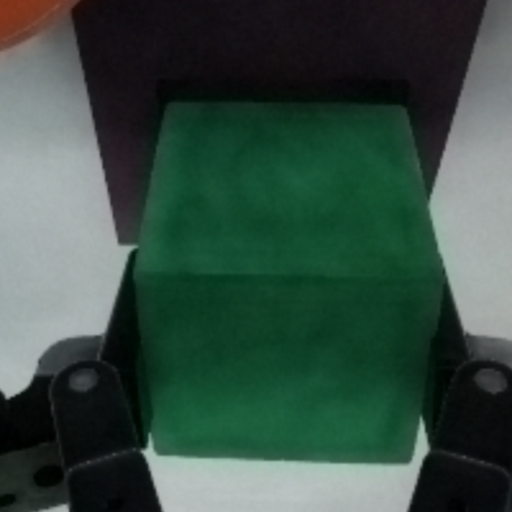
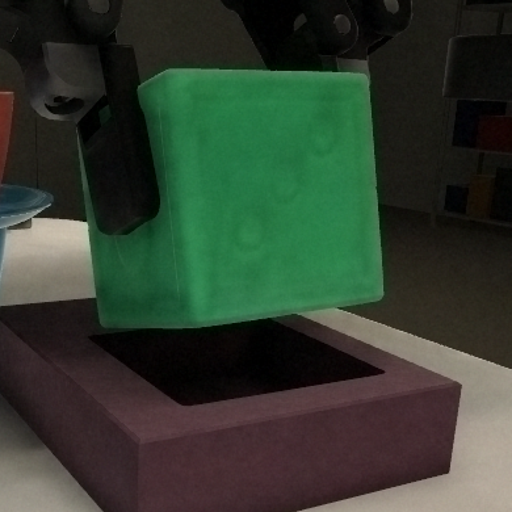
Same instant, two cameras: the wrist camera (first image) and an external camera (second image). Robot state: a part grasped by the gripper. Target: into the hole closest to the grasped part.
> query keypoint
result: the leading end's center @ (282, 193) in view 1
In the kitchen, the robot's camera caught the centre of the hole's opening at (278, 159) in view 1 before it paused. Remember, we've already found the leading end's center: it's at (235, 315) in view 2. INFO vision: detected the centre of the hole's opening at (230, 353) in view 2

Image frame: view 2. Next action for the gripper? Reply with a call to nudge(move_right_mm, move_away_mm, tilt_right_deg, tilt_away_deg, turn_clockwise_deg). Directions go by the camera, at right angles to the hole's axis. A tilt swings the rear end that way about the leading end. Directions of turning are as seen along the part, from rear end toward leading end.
nudge(-0.9, 0.0, 9, -12, 1)
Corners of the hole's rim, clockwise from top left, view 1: (154, 77), (412, 79), (380, 225), (171, 222)
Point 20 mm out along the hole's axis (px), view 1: (280, 227)
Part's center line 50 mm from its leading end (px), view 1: (282, 362)
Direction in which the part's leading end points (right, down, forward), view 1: [0.05, -0.55, 0.83]
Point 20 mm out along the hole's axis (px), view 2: (234, 277)
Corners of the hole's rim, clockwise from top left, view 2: (84, 335), (263, 315), (390, 373), (183, 407)
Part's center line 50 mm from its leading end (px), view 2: (213, 112)
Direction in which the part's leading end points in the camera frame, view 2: [0.11, 0.99, 0.13]
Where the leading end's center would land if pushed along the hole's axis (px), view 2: (233, 353)
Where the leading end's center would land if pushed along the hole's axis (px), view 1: (281, 160)

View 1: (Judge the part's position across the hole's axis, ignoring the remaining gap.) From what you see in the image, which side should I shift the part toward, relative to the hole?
The left

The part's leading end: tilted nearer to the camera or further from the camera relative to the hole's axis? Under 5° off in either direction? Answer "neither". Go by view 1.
Further
